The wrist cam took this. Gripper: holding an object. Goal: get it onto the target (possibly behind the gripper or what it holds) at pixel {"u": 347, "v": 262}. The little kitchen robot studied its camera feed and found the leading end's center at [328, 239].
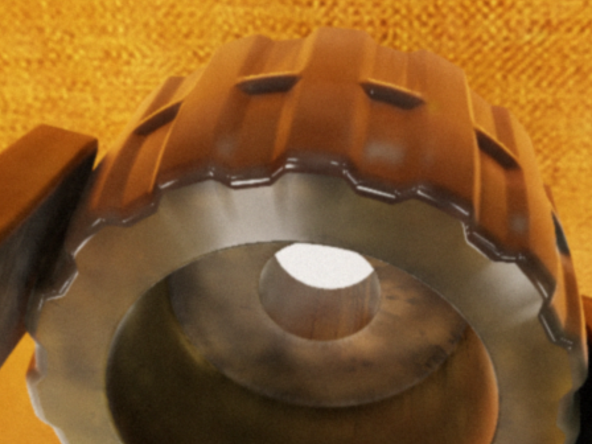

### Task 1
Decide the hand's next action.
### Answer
Swing the object's tail end 5 deg closer to the camera, pivoting on its leading end. Move the object 3 mm right and 6 mm farther from the camera. Then guide it straight on.
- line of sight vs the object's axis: 34 deg
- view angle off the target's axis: 30 deg
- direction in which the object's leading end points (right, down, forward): [0.05, -0.46, 0.88]
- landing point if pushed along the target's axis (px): [330, 222]
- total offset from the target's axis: 7 mm
